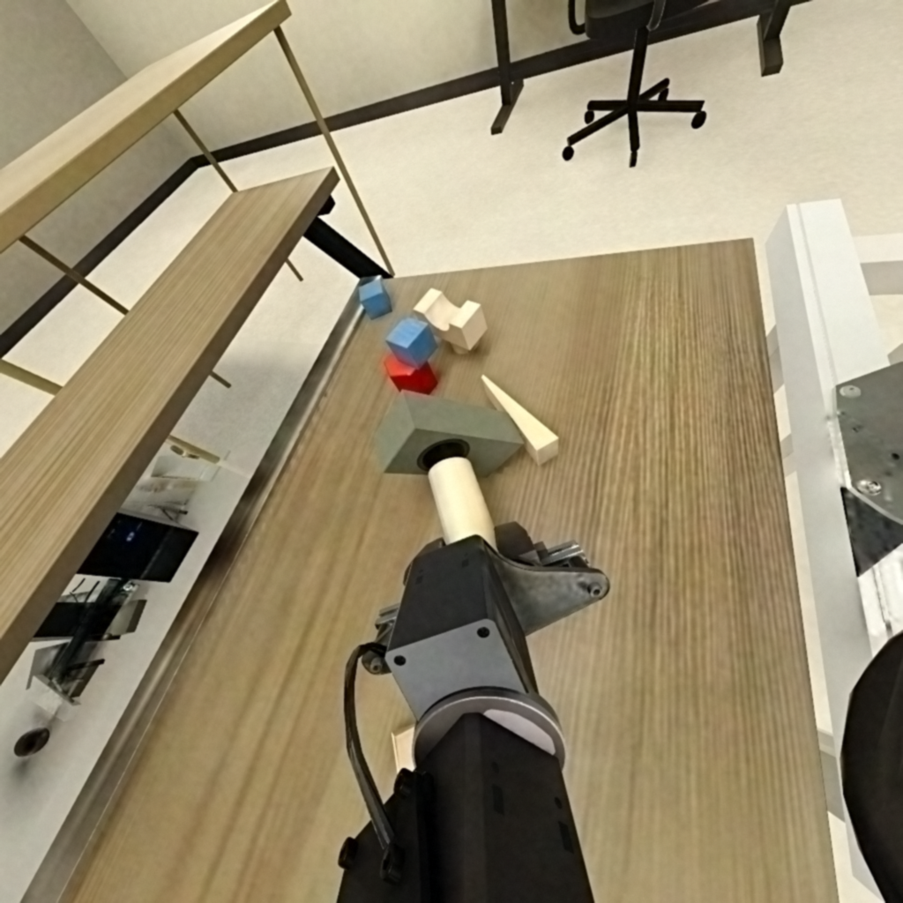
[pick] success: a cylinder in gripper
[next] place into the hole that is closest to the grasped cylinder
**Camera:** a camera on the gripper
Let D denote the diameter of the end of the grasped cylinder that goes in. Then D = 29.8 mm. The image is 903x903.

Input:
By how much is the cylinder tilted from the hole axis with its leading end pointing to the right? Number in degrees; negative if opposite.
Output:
2

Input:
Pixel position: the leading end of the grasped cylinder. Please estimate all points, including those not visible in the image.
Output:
(449, 469)

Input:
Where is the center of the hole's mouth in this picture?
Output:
(443, 456)

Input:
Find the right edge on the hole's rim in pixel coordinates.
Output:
(465, 448)

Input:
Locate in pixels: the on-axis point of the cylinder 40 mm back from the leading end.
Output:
(466, 524)

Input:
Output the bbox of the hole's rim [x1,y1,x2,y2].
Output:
[422, 442, 464, 468]

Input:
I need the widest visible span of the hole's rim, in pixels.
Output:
44 px

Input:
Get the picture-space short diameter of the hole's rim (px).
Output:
23 px

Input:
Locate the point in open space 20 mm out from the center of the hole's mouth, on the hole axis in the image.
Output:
(452, 480)

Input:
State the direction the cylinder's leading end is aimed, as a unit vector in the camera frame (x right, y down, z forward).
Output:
[-0.26, -0.80, 0.54]

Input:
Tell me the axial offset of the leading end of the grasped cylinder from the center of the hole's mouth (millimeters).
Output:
11.3 mm

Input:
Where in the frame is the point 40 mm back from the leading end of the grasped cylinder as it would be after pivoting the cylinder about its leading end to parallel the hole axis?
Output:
(469, 524)

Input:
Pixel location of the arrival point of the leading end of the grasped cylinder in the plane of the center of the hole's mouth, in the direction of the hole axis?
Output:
(444, 455)
